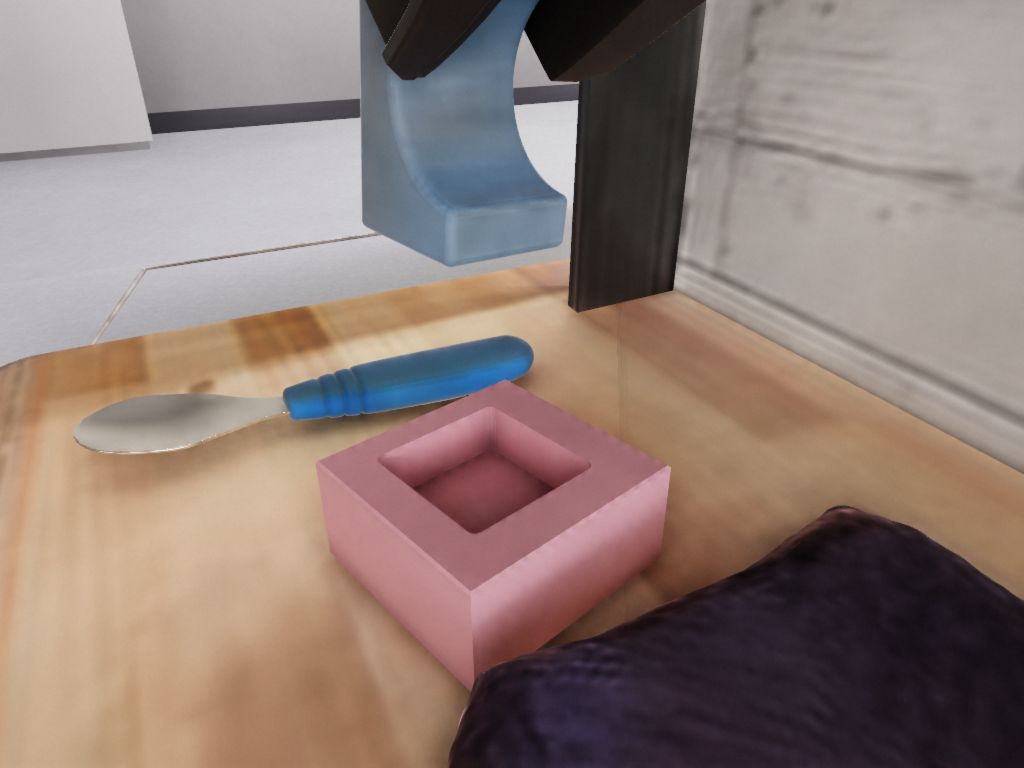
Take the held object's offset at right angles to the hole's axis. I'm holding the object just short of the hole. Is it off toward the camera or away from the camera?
It's off away from the camera.
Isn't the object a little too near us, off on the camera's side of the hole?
No
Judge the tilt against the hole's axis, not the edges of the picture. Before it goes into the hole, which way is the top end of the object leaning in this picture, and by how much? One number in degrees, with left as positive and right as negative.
-5°
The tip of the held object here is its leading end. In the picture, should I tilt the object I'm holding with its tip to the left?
No
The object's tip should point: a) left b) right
b
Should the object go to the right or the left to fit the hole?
It should go to the right.
